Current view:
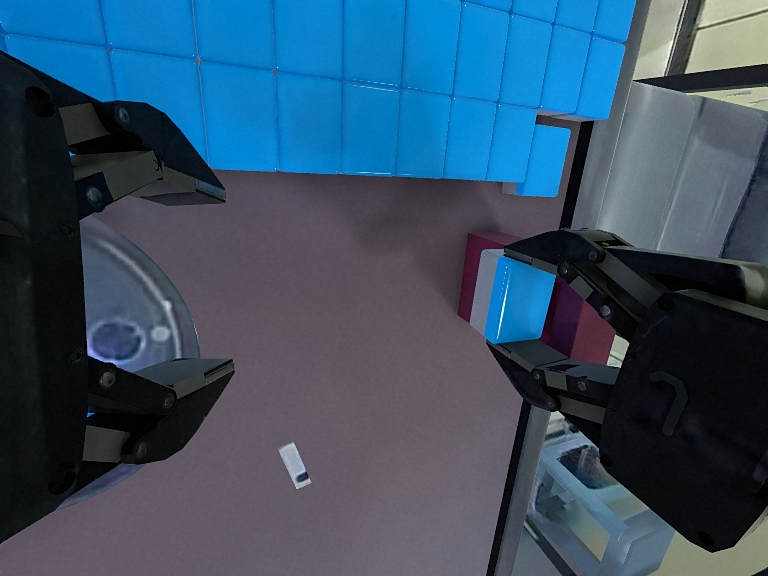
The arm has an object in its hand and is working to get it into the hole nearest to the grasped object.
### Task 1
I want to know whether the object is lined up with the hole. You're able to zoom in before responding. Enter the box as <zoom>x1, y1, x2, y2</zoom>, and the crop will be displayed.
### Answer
<zoom>420, 200, 640, 420</zoom>
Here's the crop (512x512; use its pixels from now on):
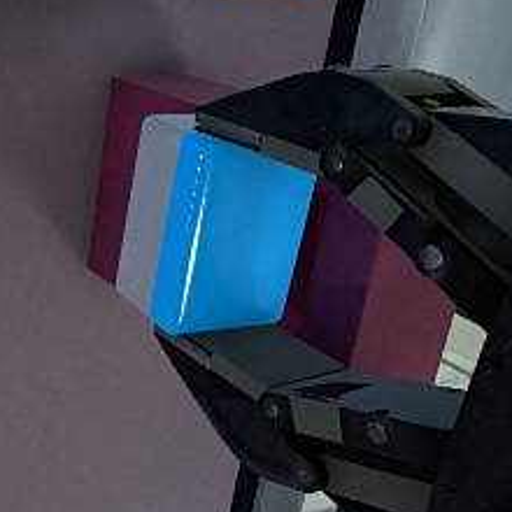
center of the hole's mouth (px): [270, 266]
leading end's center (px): [269, 216]
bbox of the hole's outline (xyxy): [219, 163, 330, 372]
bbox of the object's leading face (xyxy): [219, 112, 328, 322]
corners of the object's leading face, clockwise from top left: [255, 112], [328, 140], [282, 322], [219, 280]
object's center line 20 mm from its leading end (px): [207, 220]
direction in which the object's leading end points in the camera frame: [0.95, -0.05, 0.32]

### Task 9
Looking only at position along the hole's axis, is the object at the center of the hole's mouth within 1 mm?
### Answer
no
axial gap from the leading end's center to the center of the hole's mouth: 9 mm
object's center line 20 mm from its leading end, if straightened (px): [210, 222]
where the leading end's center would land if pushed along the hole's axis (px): [295, 213]

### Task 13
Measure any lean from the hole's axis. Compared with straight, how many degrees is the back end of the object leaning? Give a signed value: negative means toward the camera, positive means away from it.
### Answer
+3°

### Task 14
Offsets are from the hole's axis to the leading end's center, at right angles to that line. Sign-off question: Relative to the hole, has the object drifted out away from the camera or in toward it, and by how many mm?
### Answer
In toward the camera, 12 mm

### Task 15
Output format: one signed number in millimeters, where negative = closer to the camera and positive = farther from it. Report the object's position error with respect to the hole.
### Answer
-12

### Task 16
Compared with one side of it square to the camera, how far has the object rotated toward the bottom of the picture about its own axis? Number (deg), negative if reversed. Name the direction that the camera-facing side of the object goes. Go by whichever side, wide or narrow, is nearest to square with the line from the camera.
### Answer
+24

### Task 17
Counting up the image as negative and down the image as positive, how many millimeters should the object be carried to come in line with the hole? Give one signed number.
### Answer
+14 mm
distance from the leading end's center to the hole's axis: 18 mm
